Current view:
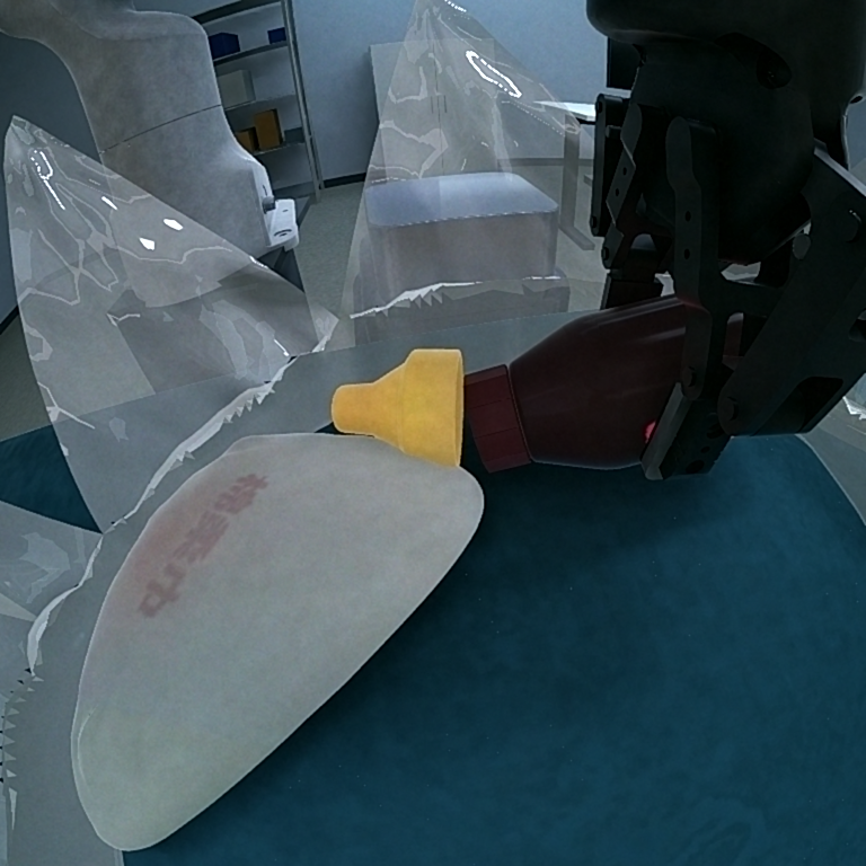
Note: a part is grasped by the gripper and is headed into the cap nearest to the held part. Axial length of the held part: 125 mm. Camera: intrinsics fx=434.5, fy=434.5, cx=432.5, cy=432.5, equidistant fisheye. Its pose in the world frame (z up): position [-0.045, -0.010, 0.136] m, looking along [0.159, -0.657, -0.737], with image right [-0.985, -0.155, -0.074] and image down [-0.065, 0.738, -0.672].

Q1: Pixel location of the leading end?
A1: [478, 423]

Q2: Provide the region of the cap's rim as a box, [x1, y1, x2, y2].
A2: [455, 355, 462, 466]

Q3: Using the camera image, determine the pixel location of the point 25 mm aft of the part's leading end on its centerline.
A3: [544, 406]

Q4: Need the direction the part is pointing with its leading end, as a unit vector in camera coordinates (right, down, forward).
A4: [-0.93, 0.24, 0.26]

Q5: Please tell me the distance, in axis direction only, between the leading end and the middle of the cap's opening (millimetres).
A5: 6.7

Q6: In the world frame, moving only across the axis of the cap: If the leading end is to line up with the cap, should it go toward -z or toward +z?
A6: +z

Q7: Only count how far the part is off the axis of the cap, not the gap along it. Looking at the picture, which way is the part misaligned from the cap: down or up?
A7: Down

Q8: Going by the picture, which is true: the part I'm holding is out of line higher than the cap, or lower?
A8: lower

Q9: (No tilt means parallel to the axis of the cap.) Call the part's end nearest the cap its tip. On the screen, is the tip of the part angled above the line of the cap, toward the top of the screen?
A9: No

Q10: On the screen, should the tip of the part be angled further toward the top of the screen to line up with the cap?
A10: Yes

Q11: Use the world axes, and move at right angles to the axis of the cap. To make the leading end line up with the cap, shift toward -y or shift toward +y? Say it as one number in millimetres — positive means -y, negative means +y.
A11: -1.6

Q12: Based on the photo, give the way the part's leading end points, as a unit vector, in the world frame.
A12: [0.95, 0.15, -0.28]

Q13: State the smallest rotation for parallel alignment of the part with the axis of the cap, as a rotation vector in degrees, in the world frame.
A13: [1, -16, -6]

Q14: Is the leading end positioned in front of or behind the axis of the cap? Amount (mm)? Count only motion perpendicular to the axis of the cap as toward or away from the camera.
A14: Hard to tell from this view: somewhere between 6.0 mm in front and 18.0 mm behind. I'd look again from closer, or from another side.

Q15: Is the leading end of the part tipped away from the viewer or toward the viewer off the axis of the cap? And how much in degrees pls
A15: 8° away

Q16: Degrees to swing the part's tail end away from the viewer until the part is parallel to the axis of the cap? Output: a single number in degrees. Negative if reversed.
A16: 8
